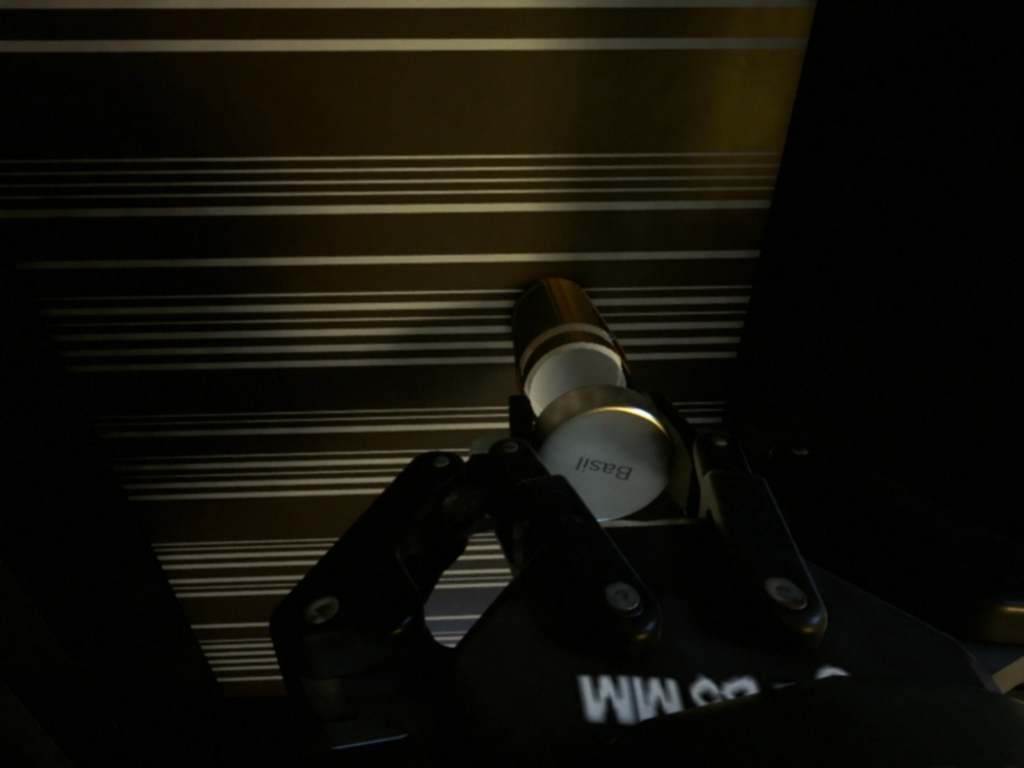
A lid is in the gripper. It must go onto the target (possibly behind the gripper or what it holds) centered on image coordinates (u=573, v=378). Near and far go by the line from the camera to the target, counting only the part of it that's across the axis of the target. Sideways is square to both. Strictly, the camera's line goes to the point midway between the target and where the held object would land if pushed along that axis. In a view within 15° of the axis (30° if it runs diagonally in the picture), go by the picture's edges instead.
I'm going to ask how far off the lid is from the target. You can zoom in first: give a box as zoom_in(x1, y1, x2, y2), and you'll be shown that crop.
zoom_in(440, 300, 740, 600)
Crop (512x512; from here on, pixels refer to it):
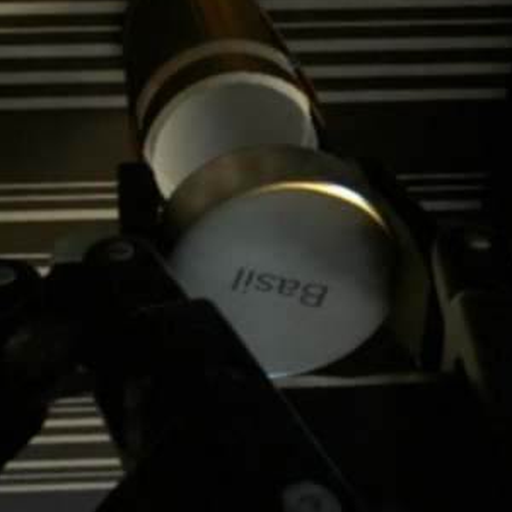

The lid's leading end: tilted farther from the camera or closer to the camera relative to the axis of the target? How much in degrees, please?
1° closer

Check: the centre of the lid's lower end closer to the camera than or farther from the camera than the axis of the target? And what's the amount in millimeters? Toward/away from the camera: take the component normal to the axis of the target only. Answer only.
8 mm farther

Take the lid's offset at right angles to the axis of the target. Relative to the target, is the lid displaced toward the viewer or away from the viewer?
Away from the viewer

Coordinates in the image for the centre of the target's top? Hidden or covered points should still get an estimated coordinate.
(227, 134)

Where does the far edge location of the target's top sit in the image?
(253, 209)

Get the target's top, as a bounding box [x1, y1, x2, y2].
[133, 44, 319, 214]

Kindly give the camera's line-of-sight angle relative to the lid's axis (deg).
37

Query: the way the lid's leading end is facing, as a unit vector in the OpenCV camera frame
[-0.03, -0.46, 0.89]

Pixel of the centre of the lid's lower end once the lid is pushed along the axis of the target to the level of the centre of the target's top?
(236, 162)

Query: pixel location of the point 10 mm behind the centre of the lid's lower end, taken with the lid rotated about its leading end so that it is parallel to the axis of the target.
(275, 274)

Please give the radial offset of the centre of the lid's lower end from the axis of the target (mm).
8
